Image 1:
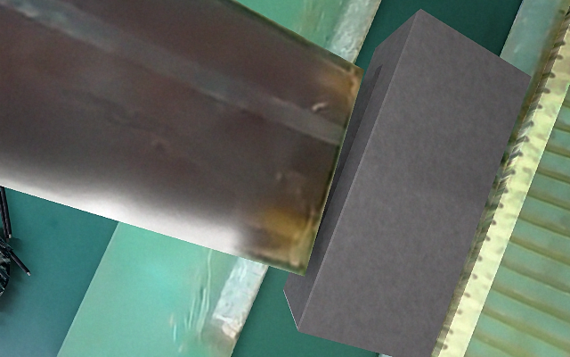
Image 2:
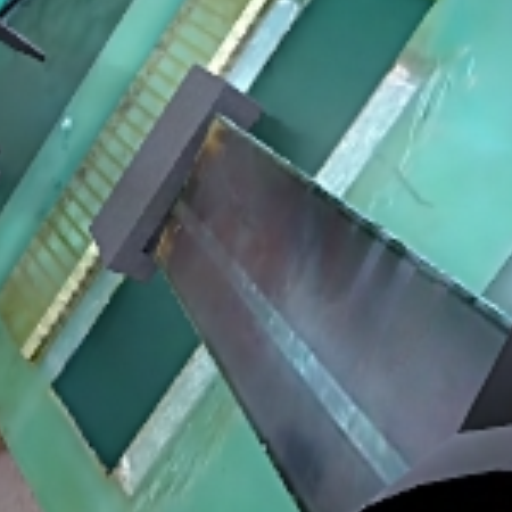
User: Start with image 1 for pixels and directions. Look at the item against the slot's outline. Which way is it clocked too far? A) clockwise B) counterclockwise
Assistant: B

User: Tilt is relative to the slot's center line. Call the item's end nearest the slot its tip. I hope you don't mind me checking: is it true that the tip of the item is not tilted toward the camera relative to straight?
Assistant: Yes

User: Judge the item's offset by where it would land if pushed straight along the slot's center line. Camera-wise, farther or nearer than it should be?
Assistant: Nearer

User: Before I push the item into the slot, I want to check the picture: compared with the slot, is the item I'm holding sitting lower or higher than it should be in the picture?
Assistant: lower
